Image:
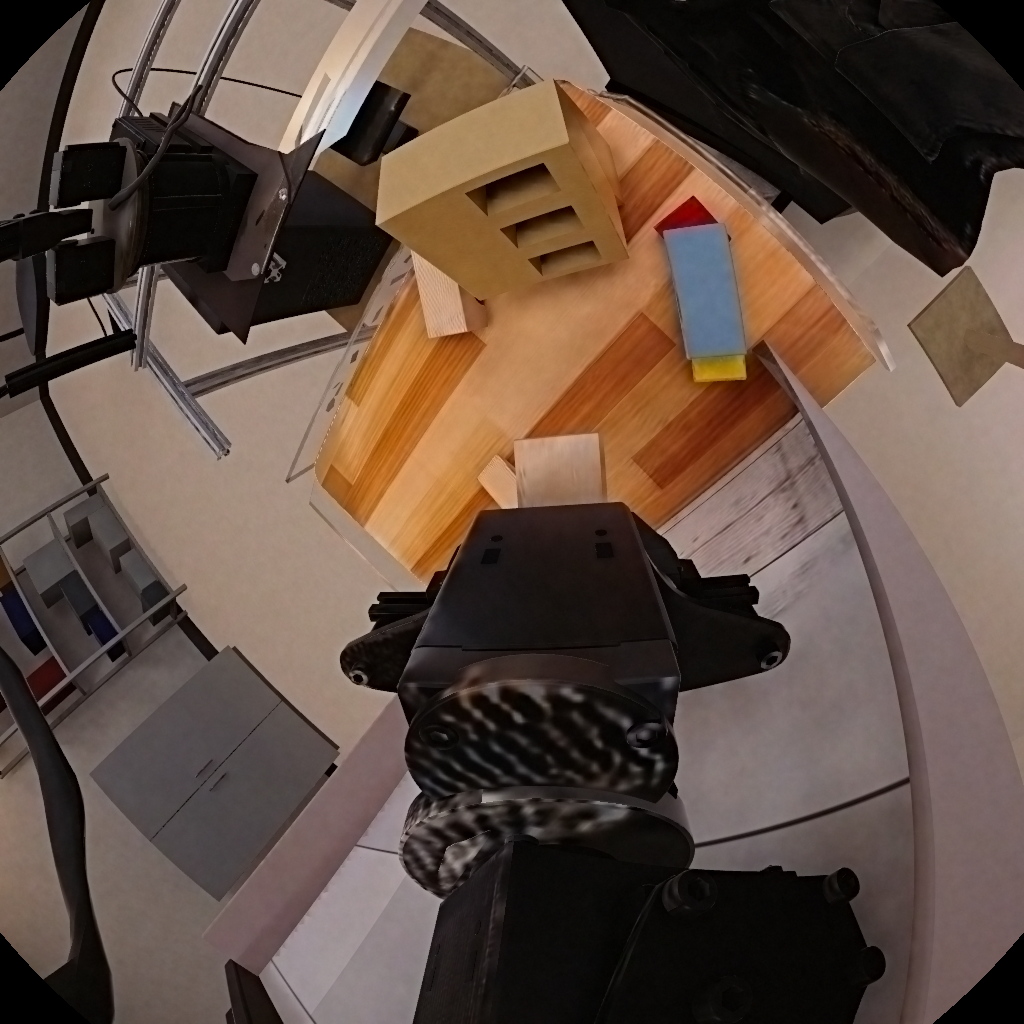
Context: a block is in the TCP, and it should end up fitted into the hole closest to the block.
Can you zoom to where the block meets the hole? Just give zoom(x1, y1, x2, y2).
zoom(330, 140, 740, 550)
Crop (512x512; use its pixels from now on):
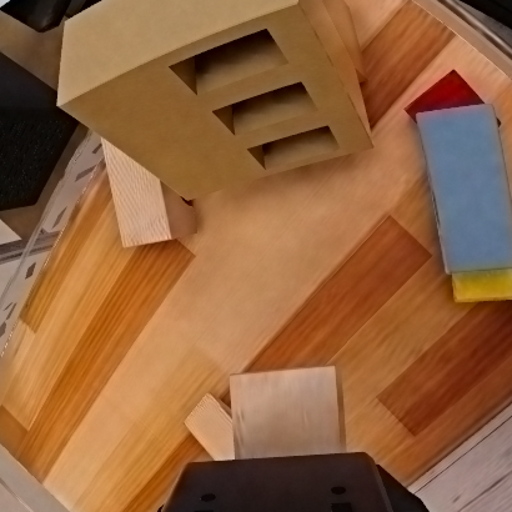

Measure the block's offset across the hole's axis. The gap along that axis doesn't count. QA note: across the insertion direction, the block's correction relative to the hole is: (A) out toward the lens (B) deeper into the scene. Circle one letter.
B

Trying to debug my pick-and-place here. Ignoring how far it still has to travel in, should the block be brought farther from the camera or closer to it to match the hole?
Farther

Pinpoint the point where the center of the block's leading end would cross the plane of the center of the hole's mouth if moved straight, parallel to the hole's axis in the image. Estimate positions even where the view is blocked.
[256, 105]

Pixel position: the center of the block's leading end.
[286, 370]

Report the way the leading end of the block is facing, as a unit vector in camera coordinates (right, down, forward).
[-0.07, -0.99, -0.07]

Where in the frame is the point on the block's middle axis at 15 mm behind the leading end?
[290, 425]

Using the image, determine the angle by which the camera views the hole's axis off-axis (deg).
51

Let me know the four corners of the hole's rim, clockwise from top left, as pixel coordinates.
[211, 111], [301, 81], [318, 110], [234, 136]

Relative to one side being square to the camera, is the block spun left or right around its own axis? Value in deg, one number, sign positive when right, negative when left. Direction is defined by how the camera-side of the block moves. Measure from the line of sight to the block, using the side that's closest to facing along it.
-12

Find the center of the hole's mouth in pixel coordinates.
[265, 109]

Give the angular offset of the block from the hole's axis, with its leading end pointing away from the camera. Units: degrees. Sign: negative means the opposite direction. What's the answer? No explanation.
-7

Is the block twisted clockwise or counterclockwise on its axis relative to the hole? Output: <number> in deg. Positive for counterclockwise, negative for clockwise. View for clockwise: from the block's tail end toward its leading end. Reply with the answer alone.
-8

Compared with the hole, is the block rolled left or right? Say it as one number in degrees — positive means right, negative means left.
8
